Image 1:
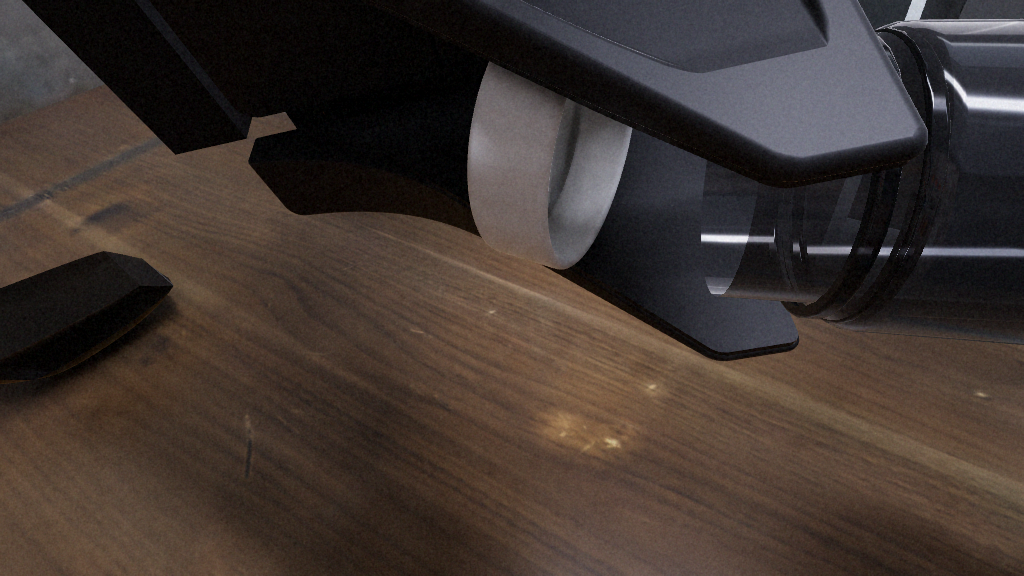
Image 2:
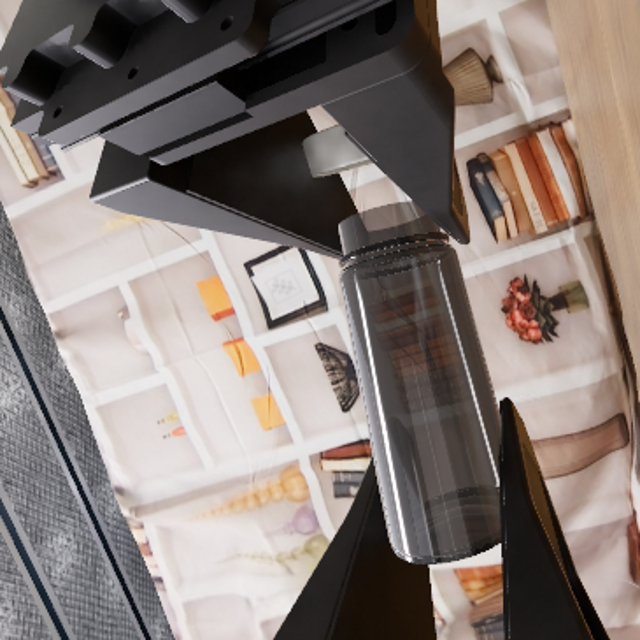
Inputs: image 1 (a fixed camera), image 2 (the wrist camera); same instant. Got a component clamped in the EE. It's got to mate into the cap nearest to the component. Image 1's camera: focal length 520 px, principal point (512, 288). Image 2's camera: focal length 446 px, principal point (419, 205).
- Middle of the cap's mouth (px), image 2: (370, 161)
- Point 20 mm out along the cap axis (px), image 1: (744, 180)
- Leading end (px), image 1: (725, 179)
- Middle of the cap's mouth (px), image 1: (597, 150)
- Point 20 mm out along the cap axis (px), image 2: (388, 224)
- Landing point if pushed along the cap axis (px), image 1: (595, 152)
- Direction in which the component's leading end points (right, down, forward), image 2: [-0.24, -0.94, 0.24]
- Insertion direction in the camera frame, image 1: [-0.88, -0.29, 0.37]
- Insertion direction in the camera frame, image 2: [-0.28, -0.96, -0.08]
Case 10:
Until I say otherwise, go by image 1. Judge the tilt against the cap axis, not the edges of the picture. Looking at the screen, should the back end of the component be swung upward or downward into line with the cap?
downward
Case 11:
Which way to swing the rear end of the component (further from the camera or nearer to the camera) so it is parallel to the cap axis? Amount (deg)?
Nearer, 16°
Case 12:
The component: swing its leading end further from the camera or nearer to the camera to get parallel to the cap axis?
Further
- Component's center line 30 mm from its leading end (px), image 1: (990, 189)
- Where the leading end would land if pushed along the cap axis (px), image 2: (370, 161)
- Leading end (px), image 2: (387, 217)
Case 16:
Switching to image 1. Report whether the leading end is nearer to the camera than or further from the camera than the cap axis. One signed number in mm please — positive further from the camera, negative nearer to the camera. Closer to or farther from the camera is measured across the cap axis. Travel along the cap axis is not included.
-1
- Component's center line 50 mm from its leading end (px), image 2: (426, 386)
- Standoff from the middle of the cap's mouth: 18 mm
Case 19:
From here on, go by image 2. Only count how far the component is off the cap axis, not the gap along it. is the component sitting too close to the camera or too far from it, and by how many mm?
too far from the camera, 1 mm
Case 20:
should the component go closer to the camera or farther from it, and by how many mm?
closer to the camera, 1 mm
